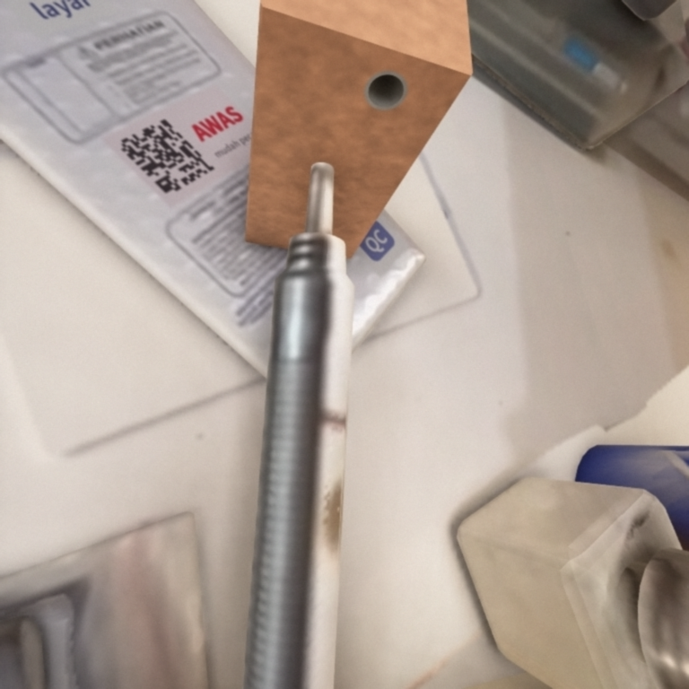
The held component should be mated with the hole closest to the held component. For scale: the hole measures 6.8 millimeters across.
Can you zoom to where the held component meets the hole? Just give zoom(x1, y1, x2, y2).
zoom(160, 20, 460, 320)
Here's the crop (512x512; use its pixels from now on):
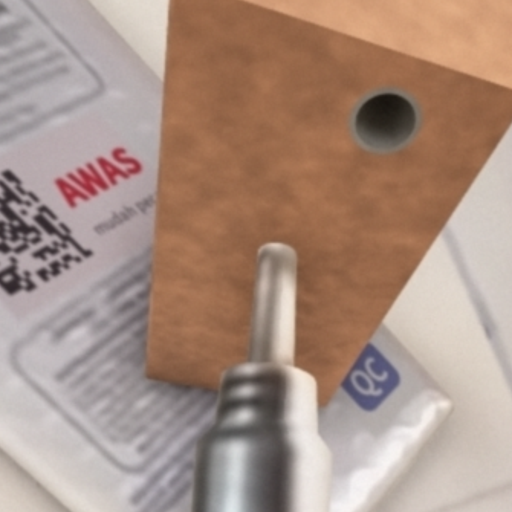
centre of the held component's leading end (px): (277, 254)
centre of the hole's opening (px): (385, 122)
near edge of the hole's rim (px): (388, 93)
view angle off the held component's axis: 59 deg
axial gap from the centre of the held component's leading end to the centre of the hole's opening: 7 mm
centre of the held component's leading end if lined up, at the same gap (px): (385, 175)
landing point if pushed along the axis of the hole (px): (279, 207)
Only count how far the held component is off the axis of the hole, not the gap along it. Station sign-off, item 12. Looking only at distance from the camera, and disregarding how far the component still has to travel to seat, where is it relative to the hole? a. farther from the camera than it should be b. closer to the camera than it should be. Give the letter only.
a
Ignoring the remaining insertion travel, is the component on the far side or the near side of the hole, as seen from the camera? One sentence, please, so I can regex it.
It is on the far side.
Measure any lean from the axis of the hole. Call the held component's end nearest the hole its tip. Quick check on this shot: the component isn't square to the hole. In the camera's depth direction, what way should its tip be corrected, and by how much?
Away from the camera, 8°
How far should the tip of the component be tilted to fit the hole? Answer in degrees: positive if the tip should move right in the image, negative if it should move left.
-2°
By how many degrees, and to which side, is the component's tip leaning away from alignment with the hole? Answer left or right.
2 degrees, right
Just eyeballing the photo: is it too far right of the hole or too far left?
It's too far left.
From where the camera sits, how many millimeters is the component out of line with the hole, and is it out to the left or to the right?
13 mm, to the left
